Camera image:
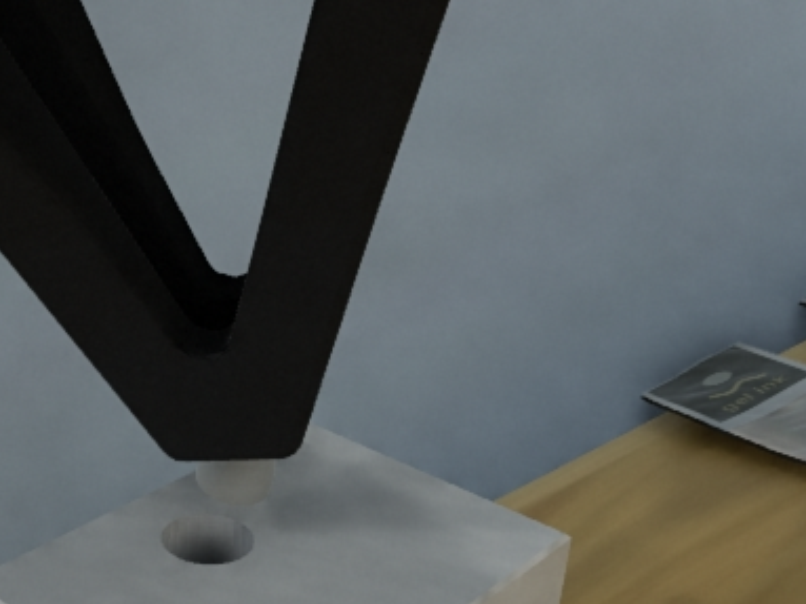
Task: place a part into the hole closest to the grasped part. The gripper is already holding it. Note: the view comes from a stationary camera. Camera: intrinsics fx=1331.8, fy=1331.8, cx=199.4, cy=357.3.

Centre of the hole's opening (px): (207, 538)
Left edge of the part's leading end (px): (195, 473)
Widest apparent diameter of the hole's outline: 94 px
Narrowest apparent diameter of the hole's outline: 50 px
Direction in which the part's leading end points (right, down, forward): [-0.18, 0.80, 0.57]
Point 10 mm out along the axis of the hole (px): (211, 460)
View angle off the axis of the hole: 57.9 degrees
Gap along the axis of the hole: 5.4 mm
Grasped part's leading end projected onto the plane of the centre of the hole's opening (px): (231, 520)
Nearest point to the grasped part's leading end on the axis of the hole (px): (209, 497)
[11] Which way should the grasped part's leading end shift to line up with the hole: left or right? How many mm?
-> Left, 2.5 mm
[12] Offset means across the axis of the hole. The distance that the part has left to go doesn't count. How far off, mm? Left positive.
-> -2.5 mm
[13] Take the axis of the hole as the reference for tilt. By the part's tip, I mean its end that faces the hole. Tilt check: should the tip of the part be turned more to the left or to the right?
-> right
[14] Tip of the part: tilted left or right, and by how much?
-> Left by 8.3°
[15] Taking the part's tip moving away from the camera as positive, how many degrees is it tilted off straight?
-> 10.7°
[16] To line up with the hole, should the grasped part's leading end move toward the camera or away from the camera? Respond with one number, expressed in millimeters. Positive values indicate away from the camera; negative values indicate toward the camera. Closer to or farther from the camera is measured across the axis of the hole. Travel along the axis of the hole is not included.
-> -4.2
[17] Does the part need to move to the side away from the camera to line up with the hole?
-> No
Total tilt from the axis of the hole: 13.5 degrees
